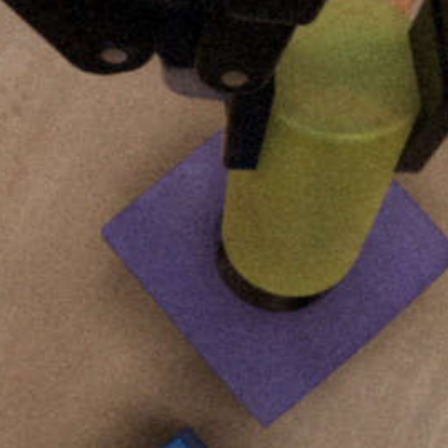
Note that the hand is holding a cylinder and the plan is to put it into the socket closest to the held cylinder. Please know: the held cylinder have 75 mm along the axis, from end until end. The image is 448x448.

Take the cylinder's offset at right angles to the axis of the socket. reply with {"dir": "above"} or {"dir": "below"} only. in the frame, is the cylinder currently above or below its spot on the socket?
{"dir": "above"}
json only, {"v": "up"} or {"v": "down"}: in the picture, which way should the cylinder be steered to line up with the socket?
{"v": "down"}
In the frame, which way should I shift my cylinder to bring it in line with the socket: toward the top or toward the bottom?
bottom
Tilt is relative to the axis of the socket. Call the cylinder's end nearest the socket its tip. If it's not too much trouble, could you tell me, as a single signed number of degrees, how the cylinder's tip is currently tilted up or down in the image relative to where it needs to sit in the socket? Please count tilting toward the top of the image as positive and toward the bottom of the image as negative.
-17.8°
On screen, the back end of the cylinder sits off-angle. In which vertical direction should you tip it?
Down
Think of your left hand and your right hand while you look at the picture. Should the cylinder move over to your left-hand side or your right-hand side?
It should move over to the left-hand side.
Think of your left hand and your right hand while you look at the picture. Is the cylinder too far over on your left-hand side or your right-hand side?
It's too far over on the right-hand side.
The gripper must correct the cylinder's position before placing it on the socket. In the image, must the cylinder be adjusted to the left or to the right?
To the left
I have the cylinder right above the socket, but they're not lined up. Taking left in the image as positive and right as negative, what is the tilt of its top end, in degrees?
-5.0°
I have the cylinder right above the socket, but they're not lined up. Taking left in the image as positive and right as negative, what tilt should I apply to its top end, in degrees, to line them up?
5.0°
